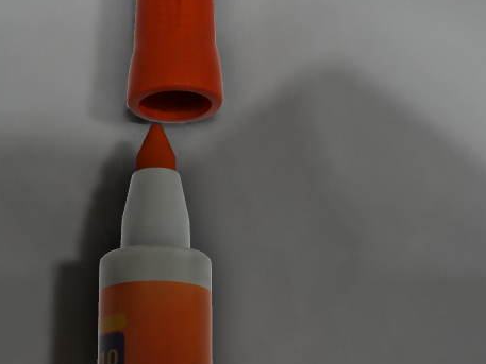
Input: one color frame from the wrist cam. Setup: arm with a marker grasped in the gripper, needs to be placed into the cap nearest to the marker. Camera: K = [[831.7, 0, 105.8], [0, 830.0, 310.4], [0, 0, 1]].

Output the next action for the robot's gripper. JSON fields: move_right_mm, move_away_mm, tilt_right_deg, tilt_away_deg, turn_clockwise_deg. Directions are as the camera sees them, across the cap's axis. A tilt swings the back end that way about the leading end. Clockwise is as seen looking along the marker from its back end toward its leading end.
{"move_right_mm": 2.8, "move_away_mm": 0.1, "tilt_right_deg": 0, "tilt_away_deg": 3, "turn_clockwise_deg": 0}
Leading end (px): [156, 123]
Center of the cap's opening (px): [174, 105]
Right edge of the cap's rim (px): [211, 105]
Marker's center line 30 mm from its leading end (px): [154, 315]
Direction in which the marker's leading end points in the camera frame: [0.02, -0.98, 0.22]
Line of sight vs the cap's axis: 67°
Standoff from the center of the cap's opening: 2.9 mm
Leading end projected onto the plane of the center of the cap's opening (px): [156, 105]
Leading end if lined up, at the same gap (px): [174, 123]
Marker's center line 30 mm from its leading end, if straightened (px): [154, 317]
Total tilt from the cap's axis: 3°
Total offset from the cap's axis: 2.8 mm
